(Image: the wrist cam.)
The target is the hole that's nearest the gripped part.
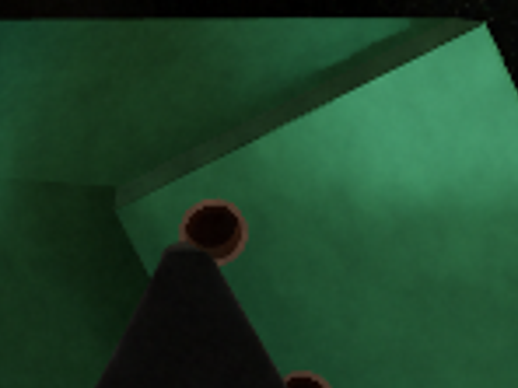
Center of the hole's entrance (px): (213, 232)
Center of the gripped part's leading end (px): (181, 256)
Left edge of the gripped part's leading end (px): (160, 257)
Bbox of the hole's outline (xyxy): [185, 205, 241, 260]
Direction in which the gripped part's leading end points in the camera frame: [-0.05, -0.40, 0.91]
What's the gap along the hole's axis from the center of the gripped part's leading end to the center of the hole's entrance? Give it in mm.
Hard to tell from nearly end-on: probably 0 to 9 mm. A side view would help.
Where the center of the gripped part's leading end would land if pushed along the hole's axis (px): (181, 251)
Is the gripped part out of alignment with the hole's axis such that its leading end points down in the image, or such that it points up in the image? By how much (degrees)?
Hard to tell from this view: somewhere between 89° up and 7° up. I'd look again from closer, or from another side.
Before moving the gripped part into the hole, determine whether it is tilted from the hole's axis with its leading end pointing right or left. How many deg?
Unclear from this view: somewhere between 33° left and 48° right. I'd look again from closer, or from another side.
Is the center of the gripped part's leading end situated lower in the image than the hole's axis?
Yes
